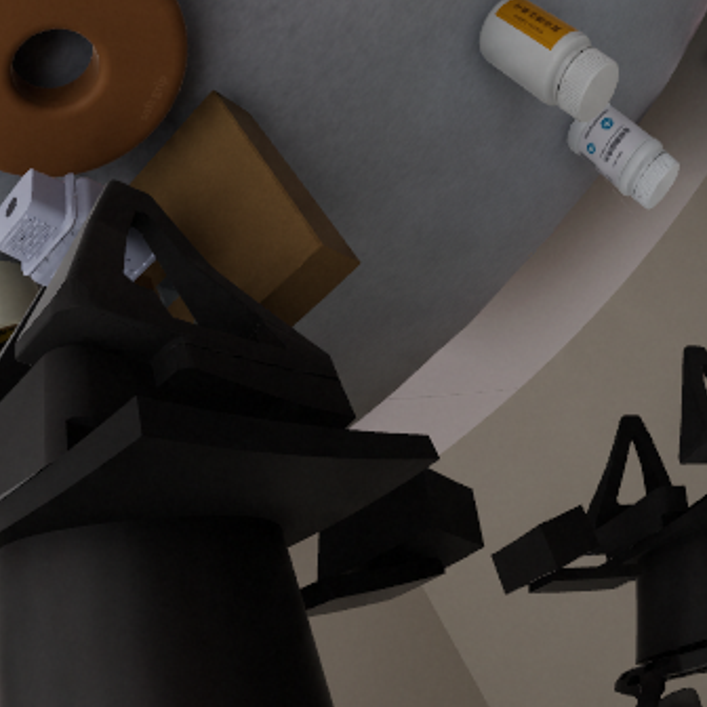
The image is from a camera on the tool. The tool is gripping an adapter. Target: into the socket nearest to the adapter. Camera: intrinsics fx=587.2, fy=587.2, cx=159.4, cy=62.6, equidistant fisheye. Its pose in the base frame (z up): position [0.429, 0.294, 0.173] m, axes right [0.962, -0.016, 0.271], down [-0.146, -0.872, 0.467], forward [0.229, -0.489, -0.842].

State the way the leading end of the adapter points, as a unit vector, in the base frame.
[0.77, -0.63, 0.11]
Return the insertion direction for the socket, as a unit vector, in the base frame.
[0.74, -0.67, 0.00]
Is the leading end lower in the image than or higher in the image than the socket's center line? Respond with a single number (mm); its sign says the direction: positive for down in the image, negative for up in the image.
0
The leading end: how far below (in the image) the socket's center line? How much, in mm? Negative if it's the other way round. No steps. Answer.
0
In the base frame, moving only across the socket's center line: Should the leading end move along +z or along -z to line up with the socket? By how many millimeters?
0 mm
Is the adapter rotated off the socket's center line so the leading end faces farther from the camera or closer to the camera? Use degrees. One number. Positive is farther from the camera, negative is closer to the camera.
-6
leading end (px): (164, 274)
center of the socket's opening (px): (179, 279)
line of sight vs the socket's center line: 49 degrees
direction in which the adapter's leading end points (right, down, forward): [0.78, 0.49, 0.39]
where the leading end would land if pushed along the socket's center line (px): (178, 279)
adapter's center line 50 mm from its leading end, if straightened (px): (30, 221)
